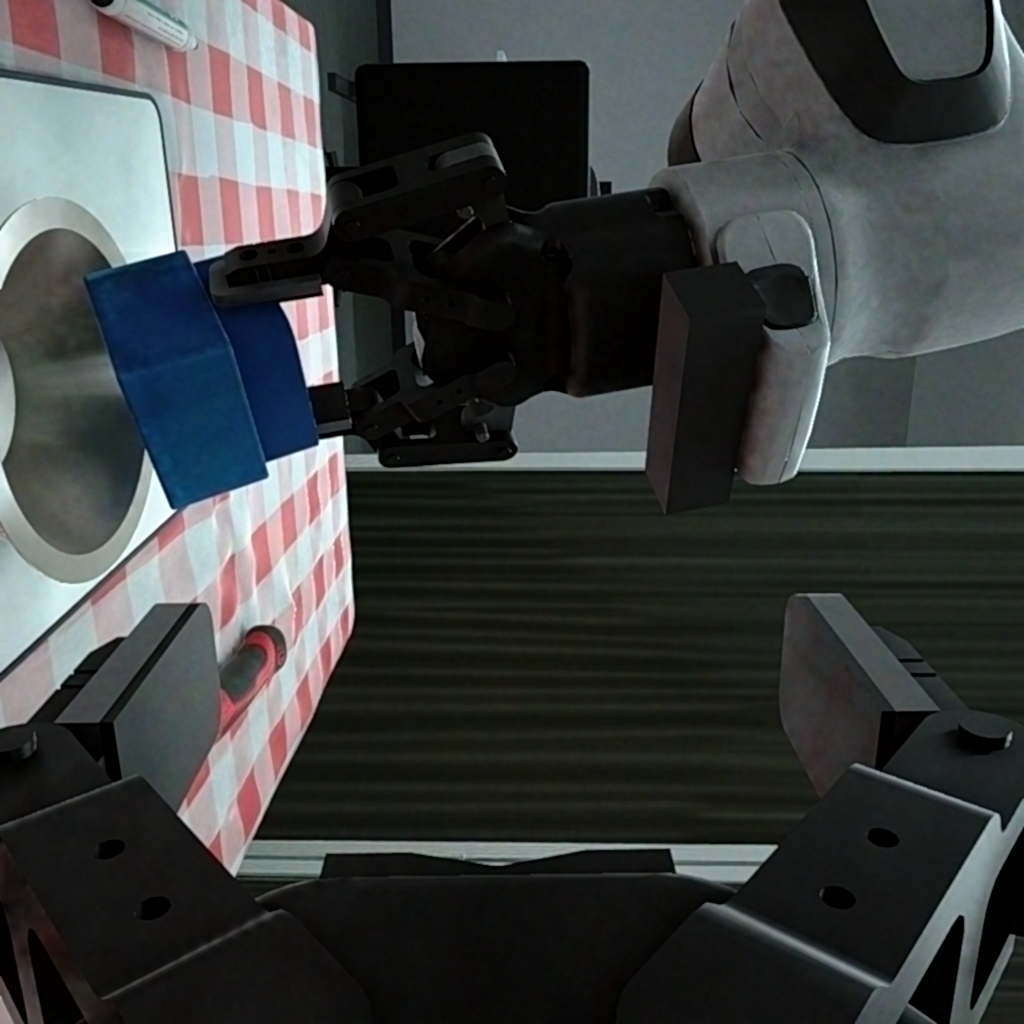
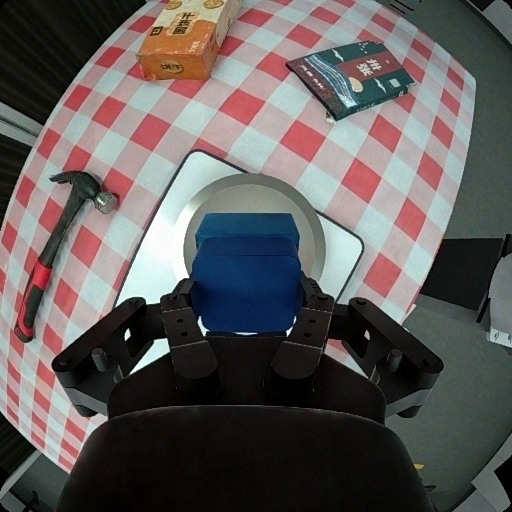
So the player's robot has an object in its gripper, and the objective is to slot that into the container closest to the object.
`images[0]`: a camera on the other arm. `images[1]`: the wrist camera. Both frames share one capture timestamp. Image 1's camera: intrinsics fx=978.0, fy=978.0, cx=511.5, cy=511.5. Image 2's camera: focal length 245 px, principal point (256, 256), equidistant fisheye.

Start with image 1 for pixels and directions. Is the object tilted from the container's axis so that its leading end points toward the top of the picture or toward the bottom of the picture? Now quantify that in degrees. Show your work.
Leading end at (127, 395)
50 mm back along its center line: (262, 354)
If it were straight, that would be at (264, 395)
The difference has a component of 41.6 px toward the top of the picture
At about 2.76 px/mm, that's 41.6 / 2.76 = 15.1 mm
Its tail end leans asin(15.1 / 50) = 18° that way, so its leading end points toward the bottom of the picture
So: Down, 18°

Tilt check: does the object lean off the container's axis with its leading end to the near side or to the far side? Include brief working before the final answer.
If it were straight, the object would be seen about 66° from end-on
It's seen about 88° from end-on
Its tail end leans 88 - 66 = 22° to the far side, so its leading end points to the near side
So: Near side

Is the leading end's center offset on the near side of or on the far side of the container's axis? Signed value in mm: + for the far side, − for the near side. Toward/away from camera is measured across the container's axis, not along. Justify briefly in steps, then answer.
Leading end at (127, 395), container at (81, 394)
Gap along the axis ≈ 17.2 mm
Pushed straight in, it lands at (80, 395)
Its miss has a component of 0.8 px to the near side
Scale that way ≈ 1.33 px/mm
Offset = 0.8 / 1.33 = 0.6 mm
So: -0.6
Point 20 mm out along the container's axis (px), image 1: (135, 394)
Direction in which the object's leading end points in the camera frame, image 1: [-0.90, 0.34, -0.28]
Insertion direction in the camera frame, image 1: [-1.00, 0.00, 0.04]
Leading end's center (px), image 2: (248, 250)
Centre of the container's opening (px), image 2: (248, 250)
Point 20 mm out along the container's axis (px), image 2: (248, 251)
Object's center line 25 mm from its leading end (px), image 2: (248, 267)
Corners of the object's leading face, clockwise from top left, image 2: (205, 212), (292, 212), (286, 282), (212, 282)
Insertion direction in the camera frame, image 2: [-0.02, -0.05, 1.00]
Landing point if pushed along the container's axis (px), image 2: (248, 249)
